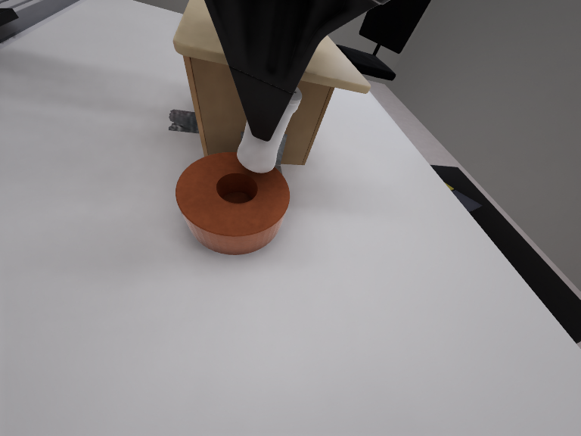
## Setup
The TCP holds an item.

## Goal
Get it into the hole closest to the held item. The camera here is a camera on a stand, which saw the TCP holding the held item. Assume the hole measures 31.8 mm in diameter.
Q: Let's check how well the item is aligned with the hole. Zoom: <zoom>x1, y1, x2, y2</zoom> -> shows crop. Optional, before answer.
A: <zoom>200, 120, 320, 240</zoom>
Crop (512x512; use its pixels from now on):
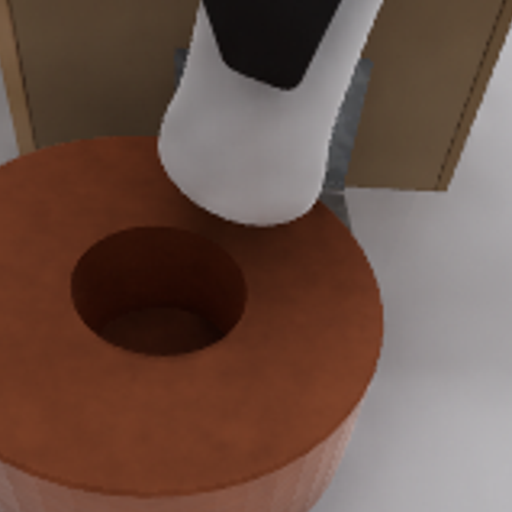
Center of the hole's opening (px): (161, 287)
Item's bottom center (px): (240, 169)
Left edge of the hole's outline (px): (70, 280)
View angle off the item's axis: 51°
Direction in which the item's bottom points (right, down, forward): [-0.38, 0.51, 0.77]
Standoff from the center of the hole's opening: 14.8 mm
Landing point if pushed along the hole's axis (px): (235, 227)
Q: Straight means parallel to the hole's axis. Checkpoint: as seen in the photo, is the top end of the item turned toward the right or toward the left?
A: right
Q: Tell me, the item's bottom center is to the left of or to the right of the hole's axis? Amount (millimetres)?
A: Right, 13.6 mm
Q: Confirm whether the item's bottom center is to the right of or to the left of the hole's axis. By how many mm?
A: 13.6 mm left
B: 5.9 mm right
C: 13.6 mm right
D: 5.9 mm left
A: C
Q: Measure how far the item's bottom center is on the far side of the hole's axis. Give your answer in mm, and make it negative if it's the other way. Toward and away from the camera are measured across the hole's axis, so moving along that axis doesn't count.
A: 17.6
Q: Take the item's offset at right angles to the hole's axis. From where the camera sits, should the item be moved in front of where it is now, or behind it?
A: in front
